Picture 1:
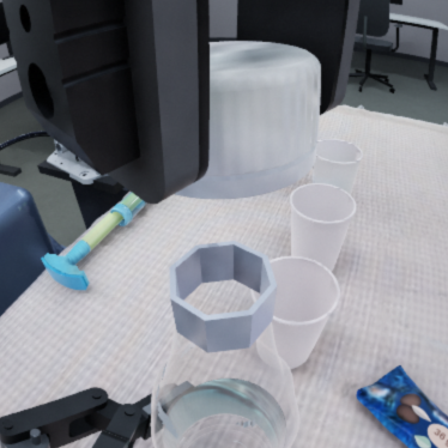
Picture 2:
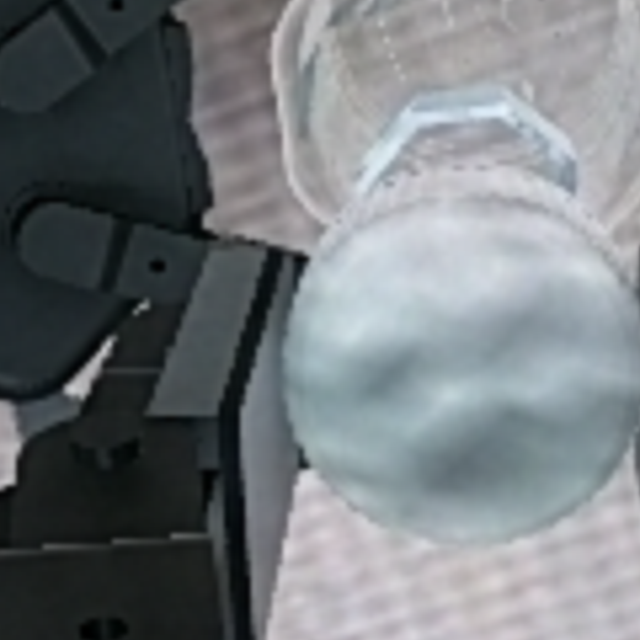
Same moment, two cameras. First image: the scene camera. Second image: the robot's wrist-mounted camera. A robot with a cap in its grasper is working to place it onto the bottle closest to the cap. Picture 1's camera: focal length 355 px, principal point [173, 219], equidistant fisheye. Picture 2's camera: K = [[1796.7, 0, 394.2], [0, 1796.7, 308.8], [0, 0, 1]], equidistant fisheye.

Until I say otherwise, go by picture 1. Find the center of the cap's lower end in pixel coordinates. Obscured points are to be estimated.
[224, 150]
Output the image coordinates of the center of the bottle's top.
[221, 276]
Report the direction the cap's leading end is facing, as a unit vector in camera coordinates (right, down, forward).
[0.12, 0.81, 0.58]
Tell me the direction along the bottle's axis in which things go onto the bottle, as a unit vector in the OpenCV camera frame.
[0.12, 0.79, 0.60]
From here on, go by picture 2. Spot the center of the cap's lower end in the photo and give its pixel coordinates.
[466, 326]
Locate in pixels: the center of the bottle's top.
[469, 216]
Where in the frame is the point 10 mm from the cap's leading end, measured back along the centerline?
[466, 356]
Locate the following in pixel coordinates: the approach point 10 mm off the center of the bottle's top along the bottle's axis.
[468, 238]
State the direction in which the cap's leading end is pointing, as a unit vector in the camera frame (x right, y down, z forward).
[0.04, -0.25, 0.97]
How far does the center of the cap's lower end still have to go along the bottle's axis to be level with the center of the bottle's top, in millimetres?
33 mm
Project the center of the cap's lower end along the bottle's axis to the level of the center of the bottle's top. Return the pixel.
[469, 241]
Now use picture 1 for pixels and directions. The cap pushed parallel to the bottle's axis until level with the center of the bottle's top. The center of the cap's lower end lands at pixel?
[229, 282]
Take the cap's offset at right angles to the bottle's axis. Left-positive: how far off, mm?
-2 mm
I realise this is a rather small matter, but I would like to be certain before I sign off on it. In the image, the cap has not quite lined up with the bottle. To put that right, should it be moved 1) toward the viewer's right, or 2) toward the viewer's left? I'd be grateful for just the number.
2
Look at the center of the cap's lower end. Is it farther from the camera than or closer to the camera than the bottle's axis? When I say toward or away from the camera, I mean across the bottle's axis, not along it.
closer
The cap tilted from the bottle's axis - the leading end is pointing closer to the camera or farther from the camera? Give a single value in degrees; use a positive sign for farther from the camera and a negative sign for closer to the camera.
-1.3
